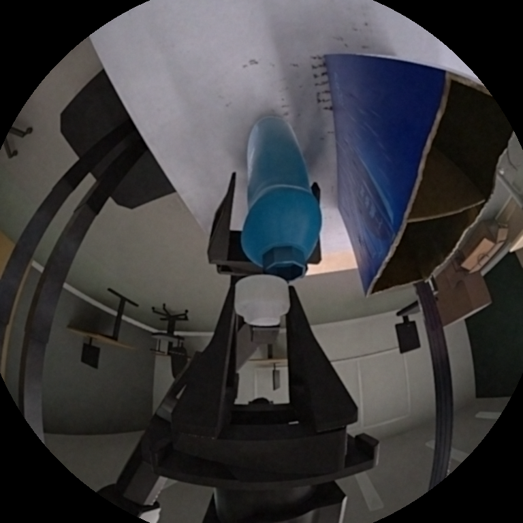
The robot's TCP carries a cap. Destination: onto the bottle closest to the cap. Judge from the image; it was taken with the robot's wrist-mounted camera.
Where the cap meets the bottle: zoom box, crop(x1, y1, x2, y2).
crop(170, 220, 330, 380)
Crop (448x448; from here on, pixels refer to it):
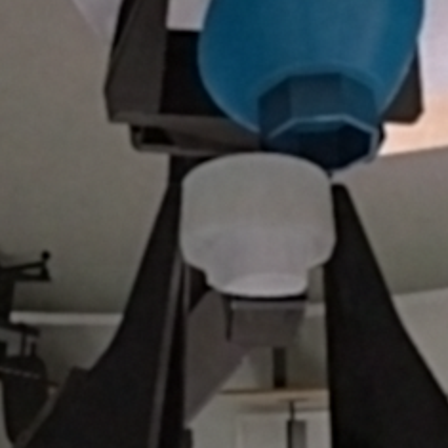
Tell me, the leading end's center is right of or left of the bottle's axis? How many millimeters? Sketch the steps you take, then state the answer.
Leading end at [256, 190], bottle at [319, 148]
Gap along the axis ≈ 6.3 mm
Pushed straight on, it lands at [255, 165]
Its miss has a component of 64.5 px left
Scale that way ≈ 4.65 px/mm
Offset = 64.5 / 4.65 = 13.9 mm
So: left, 13.9 mm
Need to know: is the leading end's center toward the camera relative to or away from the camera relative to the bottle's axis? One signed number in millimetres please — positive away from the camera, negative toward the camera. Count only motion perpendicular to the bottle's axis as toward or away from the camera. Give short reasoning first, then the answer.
Leading end at [256, 190], bottle at [319, 148]
Gap along the axis ≈ 6.3 mm
Pushed straight on, it lands at [255, 165]
Its miss has a component of 13.2 px away from the camera
Scale that way ≈ 2.19 px/mm
Offset = 13.2 / 2.19 = 6.0 mm
So: 6.0
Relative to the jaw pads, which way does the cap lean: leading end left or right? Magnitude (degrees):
0°
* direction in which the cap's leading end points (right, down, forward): [-0.01, -0.83, 0.56]
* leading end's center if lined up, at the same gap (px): [321, 175]
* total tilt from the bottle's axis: 1°
